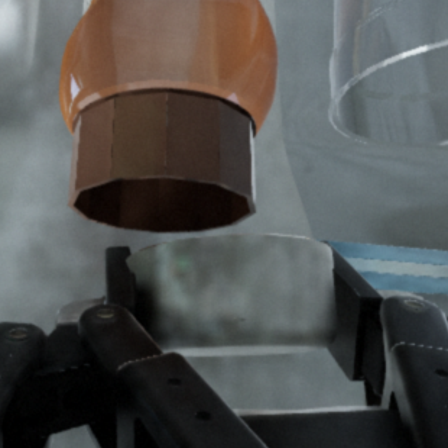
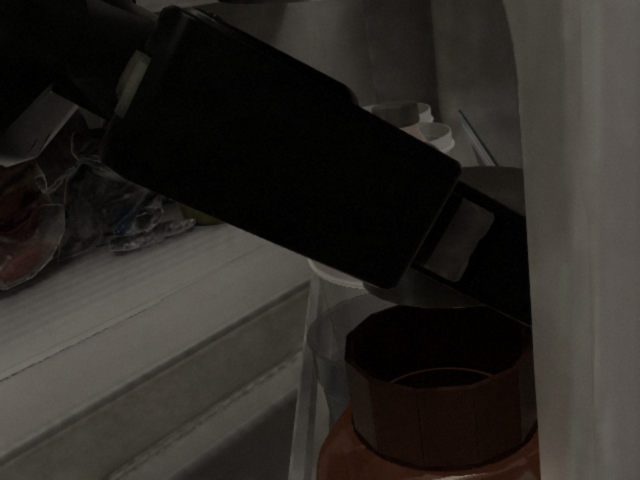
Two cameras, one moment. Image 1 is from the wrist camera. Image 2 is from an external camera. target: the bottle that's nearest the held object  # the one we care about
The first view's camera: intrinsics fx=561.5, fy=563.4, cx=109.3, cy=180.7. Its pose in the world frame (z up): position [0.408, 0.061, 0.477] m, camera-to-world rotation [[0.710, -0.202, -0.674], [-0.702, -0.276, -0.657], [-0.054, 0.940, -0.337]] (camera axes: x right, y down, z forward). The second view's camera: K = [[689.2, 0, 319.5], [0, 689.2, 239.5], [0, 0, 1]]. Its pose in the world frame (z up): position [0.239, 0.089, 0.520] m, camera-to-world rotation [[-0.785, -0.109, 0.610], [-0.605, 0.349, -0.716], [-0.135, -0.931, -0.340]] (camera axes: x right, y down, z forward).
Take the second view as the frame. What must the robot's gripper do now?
Swing the held object's tail end 4° closer to the camera, pivoting on its leading end. Shift the held object 0.0074 m left and 0.0217 m closer to the camera. Then push it straight on.
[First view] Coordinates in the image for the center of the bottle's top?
(160, 209)
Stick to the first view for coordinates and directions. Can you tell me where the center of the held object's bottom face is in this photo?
(225, 258)
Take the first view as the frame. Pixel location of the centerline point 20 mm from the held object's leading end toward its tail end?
(231, 335)
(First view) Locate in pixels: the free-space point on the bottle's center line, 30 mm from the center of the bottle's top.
(157, 330)
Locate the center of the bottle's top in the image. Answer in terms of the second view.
(436, 338)
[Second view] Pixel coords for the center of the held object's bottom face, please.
(459, 269)
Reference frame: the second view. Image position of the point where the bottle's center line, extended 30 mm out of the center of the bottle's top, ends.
(427, 227)
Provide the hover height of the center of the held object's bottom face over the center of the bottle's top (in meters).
0.0089 m
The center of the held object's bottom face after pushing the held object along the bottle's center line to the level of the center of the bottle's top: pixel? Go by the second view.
(462, 299)
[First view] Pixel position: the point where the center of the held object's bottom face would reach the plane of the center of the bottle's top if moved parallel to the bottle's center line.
(224, 226)
